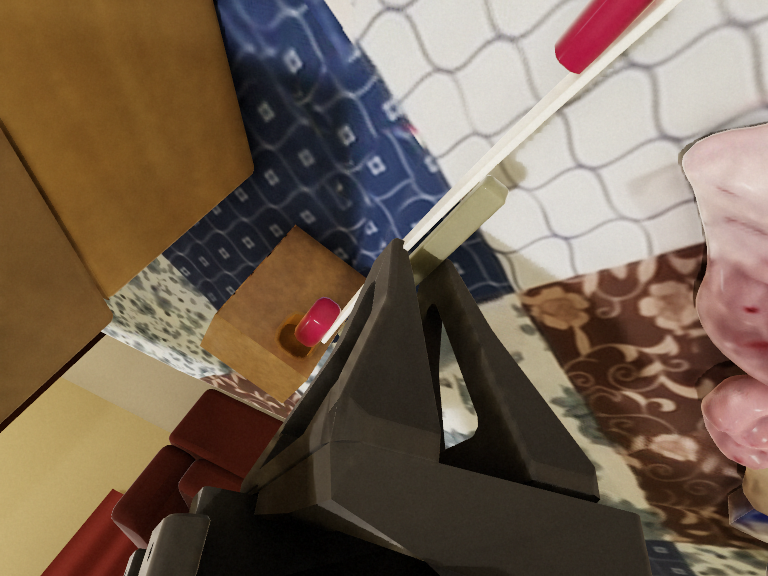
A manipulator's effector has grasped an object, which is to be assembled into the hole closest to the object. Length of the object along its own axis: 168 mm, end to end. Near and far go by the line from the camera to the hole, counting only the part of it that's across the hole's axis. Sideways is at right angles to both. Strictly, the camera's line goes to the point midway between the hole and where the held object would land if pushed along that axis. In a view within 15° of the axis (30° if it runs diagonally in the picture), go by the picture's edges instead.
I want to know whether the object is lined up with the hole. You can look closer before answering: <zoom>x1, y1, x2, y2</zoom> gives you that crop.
<zoom>240, 270, 370, 400</zoom>
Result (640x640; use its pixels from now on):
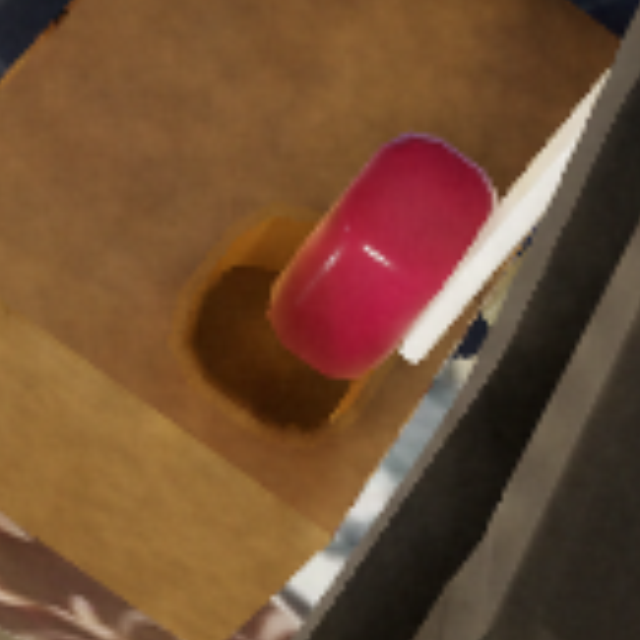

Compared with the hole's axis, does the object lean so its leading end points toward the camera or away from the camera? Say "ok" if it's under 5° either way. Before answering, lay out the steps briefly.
Leading end at x=337, y=307
30 mm back along its center line: x=479, y=150
If it were straight, that would be at x=475, y=151
The difference has a component of 3.0 px away from the camera
At about 10.65 px/mm, that's 3.0 / 10.65 = 0.3 mm
Its back end leans asin(0.3 / 30) = 1° that way, so its leading end points toward the camera
Answer: ok

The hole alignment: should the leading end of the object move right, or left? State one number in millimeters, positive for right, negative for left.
-2.1

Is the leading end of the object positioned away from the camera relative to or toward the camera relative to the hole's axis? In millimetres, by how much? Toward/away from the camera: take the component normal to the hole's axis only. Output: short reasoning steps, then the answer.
Leading end at x=337, y=307, hole at x=292, y=322
Gap along the axis ≈ 7.2 mm
Pushed straight in, it lands at x=309, y=340
Its miss has a component of 2.9 px toward the camera
Scale that way ≈ 10.02 px/mm
Offset = 2.9 / 10.02 = 0.3 mm
Answer: 0.3 mm toward

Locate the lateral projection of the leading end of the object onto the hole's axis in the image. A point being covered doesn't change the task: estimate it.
x=321, y=289

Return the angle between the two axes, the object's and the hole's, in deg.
1
